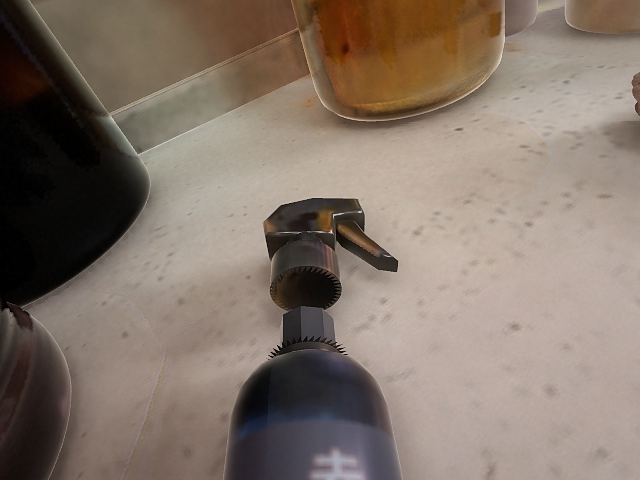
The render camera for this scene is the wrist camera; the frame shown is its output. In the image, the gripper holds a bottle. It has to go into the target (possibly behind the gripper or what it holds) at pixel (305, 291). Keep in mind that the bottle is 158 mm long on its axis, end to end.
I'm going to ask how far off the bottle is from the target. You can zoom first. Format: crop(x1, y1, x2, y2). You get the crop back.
crop(120, 180, 420, 480)
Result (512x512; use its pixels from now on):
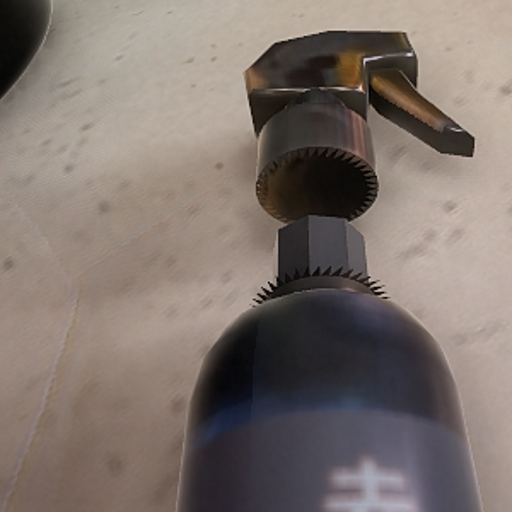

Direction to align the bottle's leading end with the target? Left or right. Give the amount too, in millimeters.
0.1 mm right

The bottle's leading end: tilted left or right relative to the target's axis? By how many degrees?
1° left

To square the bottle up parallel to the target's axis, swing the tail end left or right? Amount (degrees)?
1° left
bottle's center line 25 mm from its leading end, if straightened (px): (321, 347)

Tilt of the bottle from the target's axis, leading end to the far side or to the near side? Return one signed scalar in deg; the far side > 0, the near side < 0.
0
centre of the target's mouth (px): (317, 190)
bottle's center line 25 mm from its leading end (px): (322, 347)
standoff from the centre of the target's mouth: 14.5 mm
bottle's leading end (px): (318, 244)
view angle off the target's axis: 49°

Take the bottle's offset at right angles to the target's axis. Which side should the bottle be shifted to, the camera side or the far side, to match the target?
The camera side, 1.6 mm.

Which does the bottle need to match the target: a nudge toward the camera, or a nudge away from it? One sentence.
It needs a nudge toward the camera.
